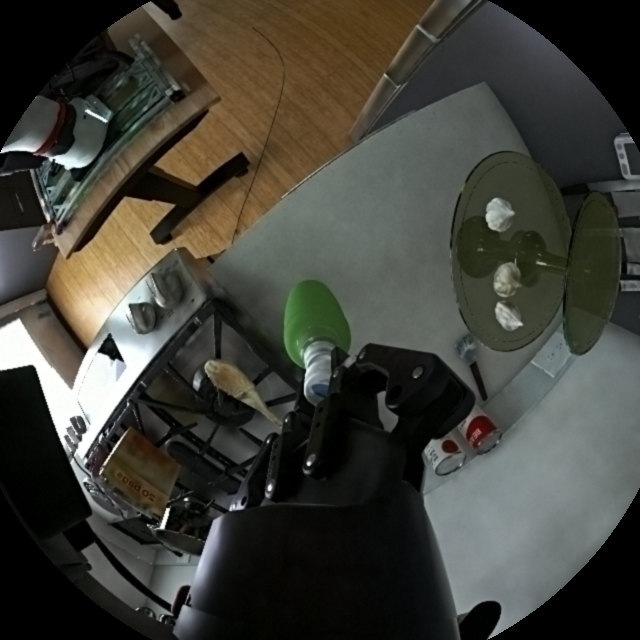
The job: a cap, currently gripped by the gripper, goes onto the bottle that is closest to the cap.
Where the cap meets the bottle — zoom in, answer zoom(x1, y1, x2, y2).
zoom(260, 320, 360, 420)
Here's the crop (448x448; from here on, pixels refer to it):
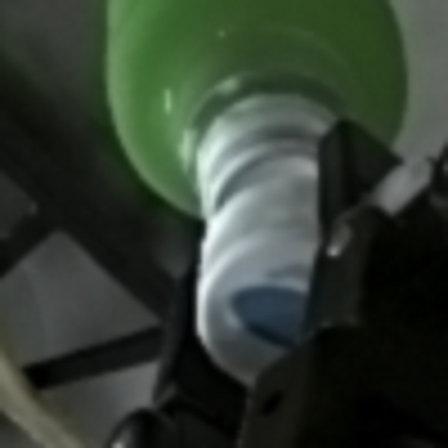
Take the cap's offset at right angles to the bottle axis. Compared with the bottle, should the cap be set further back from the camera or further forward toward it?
Further back
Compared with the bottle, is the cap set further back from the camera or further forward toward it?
Further forward
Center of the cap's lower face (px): [298, 259]
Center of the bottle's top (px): [285, 216]
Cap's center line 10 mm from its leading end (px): [298, 295]
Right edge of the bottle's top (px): [359, 199]
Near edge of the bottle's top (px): [270, 150]
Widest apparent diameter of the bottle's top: 151 px
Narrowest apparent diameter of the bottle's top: 129 px
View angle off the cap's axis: 32°
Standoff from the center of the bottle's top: 18 mm
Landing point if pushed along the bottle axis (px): [286, 204]
